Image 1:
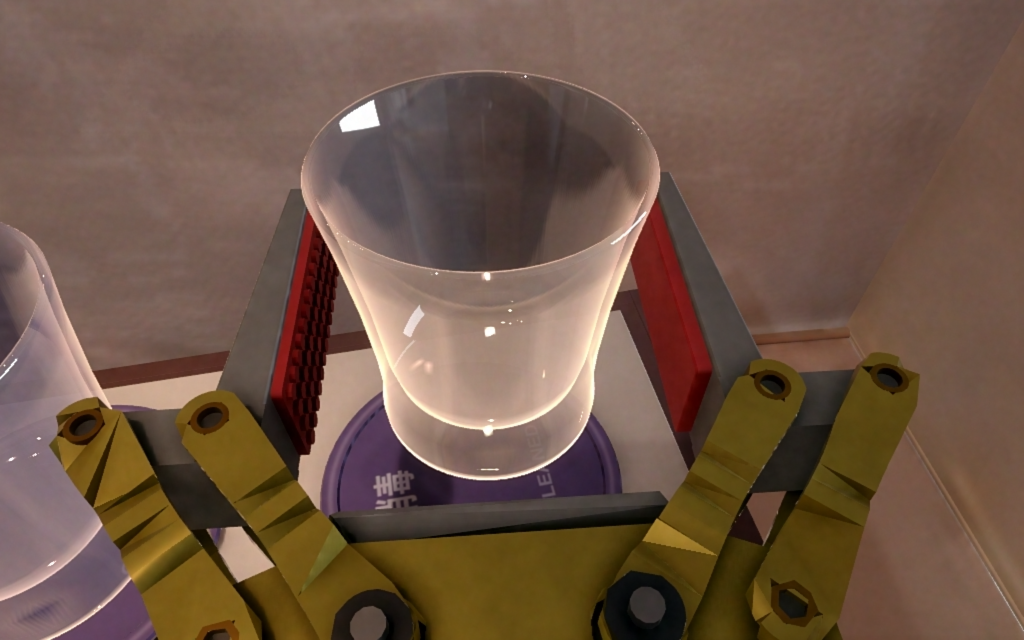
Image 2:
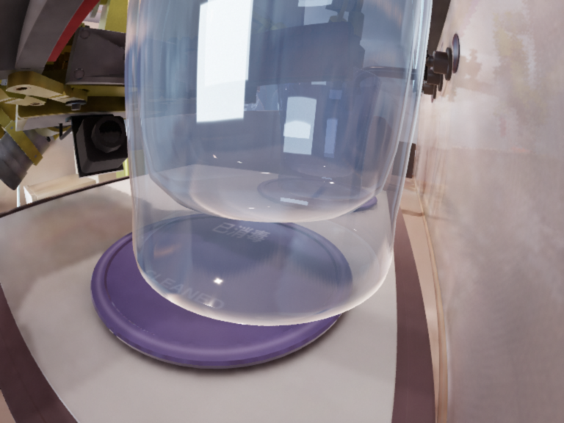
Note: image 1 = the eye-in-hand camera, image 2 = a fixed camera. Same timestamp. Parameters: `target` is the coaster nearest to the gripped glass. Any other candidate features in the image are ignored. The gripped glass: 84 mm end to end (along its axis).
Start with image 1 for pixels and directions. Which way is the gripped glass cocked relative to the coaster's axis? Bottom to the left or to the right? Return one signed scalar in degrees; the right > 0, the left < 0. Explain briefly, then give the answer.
Bottom at [489, 390]
50 mm back along its center line: [485, 270]
If it were straight, that would be at [486, 271]
The difference has a component of 1.0 px to the left
At about 4.01 px/mm, that's 1.0 / 4.01 = 0.2 mm
Its back end leans asin(0.2 / 50) = 0° that way
Final answer: 0
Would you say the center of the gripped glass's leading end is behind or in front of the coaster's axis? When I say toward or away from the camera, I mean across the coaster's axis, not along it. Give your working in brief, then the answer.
Image 1: bottom at [489, 390], coaster at [472, 478]
Image 2: bottom at [263, 243], coaster at [219, 257]
Let g be the gap along the axis, d the offset away from image 1's camera, and s the offset to the right in image 1
s ≈ 6.0 mm
In image 1 it looks 25.6 mm out along the axis: 0.49 g + 0.87 d - 0.03 s = 25.6
In image 2 it looks 3.2 mm out along the axis: 0.87 g - 0.34 d - 0.35 s = 3.2
Solving: g = 14.5 mm, d = 21.5 mm
Final answer: Behind
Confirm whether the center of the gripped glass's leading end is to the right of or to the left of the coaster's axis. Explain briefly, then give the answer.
Bottom at [489, 390], coaster at [472, 478]
Gap along the axis ≈ 14.5 mm
Pushed straight on, it lands at [489, 417]
Its miss has a component of 19.5 px to the right
Scale that way ≈ 3.24 px/mm
Offset = 19.5 / 3.24 = 6.0 mm
Final answer: Right
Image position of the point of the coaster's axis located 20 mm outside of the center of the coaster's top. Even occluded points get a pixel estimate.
[470, 442]
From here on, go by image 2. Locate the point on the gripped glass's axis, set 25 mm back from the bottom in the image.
[268, 143]
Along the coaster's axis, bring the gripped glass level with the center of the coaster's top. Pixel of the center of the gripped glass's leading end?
[261, 288]
